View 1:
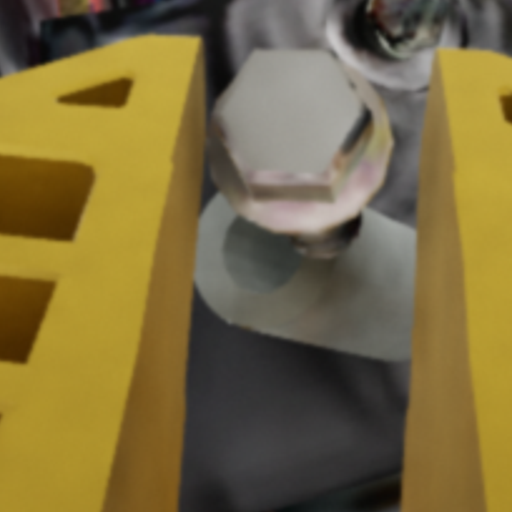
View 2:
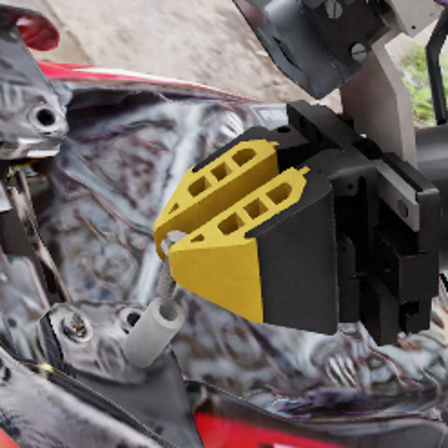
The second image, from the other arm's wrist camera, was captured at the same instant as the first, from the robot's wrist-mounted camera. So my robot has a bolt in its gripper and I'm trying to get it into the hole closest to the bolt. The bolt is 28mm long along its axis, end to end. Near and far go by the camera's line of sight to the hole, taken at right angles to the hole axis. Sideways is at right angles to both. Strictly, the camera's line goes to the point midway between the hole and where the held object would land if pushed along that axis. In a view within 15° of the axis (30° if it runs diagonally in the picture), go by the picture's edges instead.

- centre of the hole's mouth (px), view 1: [262, 248]
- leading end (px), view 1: [322, 222]
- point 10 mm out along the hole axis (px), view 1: [207, 227]
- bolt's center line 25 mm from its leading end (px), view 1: [296, 128]
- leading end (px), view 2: [163, 294]
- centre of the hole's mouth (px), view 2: [167, 312]
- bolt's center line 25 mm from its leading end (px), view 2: [179, 242]
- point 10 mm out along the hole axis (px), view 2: [178, 298]
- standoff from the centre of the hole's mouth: 1.9 mm
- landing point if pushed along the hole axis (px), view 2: [162, 297]
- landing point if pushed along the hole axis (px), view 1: [331, 226]
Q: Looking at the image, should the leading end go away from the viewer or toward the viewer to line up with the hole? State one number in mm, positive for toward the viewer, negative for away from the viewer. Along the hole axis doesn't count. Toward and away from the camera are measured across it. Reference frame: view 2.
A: 4.4
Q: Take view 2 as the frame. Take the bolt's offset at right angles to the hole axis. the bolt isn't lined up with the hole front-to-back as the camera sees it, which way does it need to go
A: forward, toward the camera
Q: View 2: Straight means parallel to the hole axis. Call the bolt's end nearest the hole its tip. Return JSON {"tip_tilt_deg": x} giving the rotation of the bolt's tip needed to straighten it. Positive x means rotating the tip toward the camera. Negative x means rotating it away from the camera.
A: {"tip_tilt_deg": -14}
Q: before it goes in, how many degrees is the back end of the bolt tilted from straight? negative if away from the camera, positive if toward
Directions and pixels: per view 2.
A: -14°
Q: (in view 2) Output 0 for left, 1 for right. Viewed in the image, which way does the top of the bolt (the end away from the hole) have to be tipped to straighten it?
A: 1
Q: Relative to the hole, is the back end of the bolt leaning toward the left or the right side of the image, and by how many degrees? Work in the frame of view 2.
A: Toward the left side, 16 degrees
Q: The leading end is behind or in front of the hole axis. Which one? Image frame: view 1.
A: in front
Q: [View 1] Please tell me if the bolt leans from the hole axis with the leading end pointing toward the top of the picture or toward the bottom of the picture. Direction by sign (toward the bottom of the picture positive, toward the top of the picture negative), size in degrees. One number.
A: 12
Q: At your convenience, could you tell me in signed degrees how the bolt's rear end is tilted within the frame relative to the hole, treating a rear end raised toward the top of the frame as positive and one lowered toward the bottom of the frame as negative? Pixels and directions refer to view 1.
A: +12°
